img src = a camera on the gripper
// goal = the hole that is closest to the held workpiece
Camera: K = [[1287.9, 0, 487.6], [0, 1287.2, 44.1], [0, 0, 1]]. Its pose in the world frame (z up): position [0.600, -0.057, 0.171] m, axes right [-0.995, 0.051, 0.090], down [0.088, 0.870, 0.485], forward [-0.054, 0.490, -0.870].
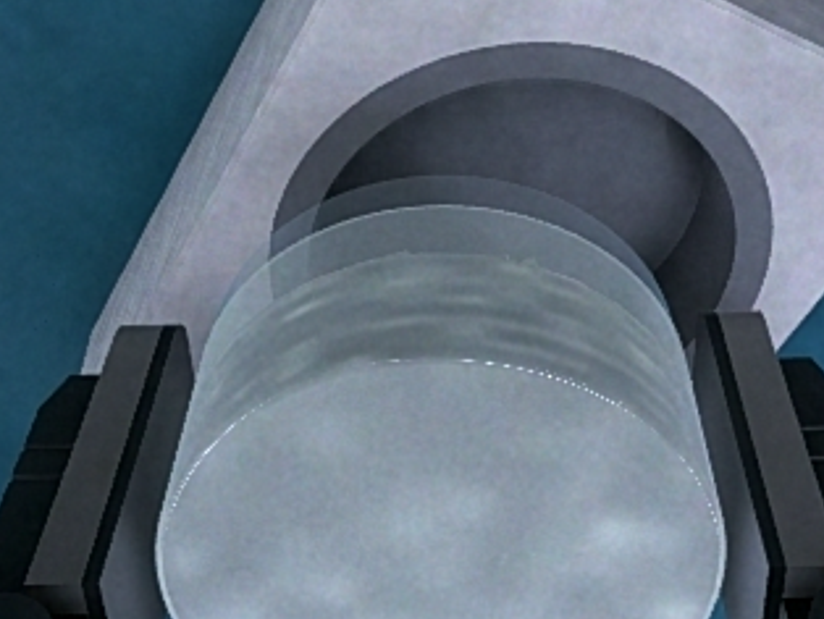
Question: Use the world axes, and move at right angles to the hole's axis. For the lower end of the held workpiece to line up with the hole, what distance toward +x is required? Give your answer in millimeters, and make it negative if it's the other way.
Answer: -11.8

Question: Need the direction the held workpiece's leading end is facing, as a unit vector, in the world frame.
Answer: [-0.07, 0.04, -1.00]

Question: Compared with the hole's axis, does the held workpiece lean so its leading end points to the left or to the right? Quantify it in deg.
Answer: right, 3.8°

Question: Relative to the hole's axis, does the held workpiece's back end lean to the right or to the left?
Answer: left

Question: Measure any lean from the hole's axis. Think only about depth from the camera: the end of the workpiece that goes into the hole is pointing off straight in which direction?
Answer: Away from the camera

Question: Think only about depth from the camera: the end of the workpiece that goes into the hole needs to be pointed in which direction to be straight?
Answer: Toward the camera

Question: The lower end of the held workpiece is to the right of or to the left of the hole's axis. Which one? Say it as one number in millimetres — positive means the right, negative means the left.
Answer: -11.8

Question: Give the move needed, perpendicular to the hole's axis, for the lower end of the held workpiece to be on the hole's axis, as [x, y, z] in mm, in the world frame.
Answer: [-11.8, 0.2, 0.0]
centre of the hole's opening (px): [524, 262]
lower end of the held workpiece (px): [445, 369]
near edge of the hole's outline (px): [504, 80]
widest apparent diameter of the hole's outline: 431 px
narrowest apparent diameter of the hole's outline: 337 px
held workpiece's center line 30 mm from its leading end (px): [442, 573]
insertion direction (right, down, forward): [-0.09, -0.48, 0.87]
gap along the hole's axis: 18.8 mm
